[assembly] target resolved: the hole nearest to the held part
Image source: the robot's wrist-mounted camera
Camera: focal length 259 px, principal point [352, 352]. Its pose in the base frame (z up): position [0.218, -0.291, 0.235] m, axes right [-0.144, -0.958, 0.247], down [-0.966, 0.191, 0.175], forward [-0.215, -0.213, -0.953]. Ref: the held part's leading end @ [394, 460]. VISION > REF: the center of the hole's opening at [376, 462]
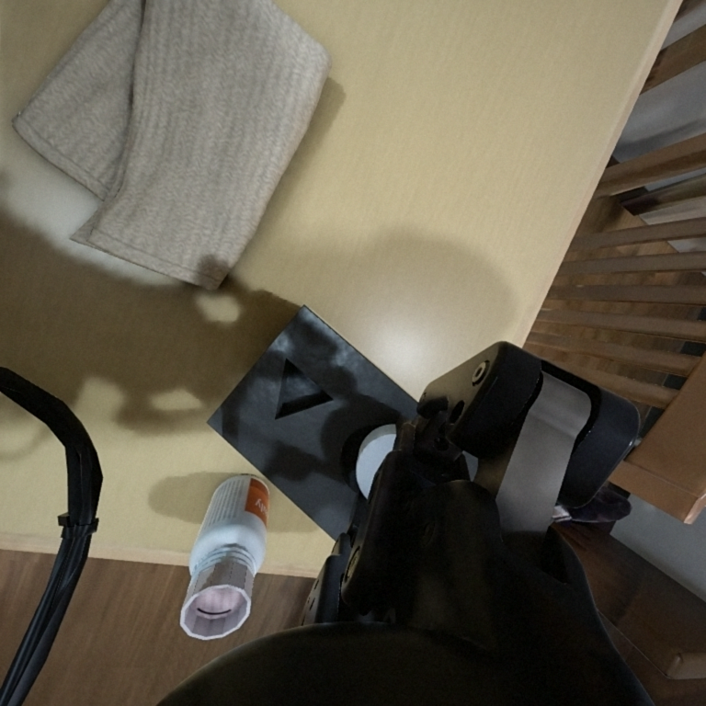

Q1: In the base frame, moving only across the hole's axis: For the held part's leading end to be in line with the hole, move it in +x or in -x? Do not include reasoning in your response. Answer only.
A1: -x
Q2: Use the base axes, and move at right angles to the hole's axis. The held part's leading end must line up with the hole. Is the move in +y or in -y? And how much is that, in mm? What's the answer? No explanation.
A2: +y, 11 mm
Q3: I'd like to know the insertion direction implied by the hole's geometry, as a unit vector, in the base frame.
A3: [-0.22, -0.29, -0.93]
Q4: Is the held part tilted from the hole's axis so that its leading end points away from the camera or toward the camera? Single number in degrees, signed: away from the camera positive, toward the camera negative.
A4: 0
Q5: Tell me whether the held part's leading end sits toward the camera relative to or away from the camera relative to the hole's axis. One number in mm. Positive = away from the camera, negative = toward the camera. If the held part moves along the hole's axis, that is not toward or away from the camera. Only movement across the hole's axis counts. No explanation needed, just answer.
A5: -3
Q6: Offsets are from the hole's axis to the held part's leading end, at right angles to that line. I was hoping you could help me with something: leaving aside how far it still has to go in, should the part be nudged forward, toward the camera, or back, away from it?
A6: back
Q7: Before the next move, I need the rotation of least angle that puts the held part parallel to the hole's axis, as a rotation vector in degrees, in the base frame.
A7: [2, 0, -1]
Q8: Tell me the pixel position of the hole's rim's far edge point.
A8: [380, 500]
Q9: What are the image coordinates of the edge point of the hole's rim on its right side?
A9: [415, 460]
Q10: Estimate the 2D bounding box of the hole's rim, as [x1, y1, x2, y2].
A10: [339, 424, 415, 500]
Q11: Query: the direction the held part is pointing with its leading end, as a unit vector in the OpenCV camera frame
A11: [0.12, -0.02, 0.99]
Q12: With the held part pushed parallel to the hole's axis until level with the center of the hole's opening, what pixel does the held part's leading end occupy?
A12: [394, 456]
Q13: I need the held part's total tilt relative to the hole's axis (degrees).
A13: 2°
